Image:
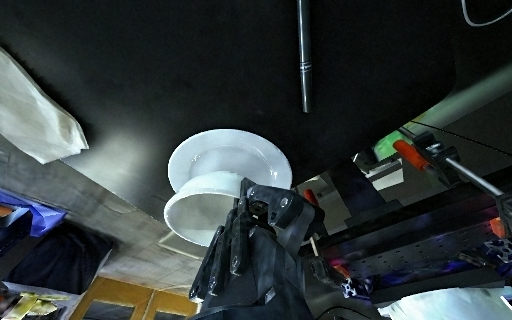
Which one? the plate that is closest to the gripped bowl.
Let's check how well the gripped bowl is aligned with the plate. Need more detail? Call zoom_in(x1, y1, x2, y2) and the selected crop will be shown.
zoom_in(80, 30, 350, 300)
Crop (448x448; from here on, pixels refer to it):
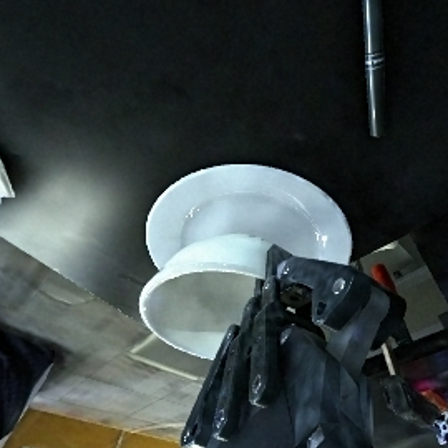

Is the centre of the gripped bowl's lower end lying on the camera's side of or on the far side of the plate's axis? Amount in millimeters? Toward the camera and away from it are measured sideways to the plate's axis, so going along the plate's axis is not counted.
Unclear from this view: somewhere between 2.0 mm to the camera's side and 8.0 mm to the far side. A closer look or another angle would help.

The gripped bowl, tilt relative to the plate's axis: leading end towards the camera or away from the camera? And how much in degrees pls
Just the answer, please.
Towards, 1°

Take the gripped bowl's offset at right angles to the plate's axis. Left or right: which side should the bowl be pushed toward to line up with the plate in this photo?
right

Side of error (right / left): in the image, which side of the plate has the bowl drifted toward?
Left
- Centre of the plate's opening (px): (251, 256)
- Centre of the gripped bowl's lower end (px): (243, 261)
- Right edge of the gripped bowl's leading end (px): (281, 267)
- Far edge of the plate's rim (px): (242, 310)
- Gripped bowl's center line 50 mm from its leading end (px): (233, 309)
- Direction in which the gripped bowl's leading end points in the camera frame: [0.02, -0.62, 0.79]
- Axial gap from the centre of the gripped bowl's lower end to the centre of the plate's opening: 5.9 mm
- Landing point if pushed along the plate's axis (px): (244, 257)
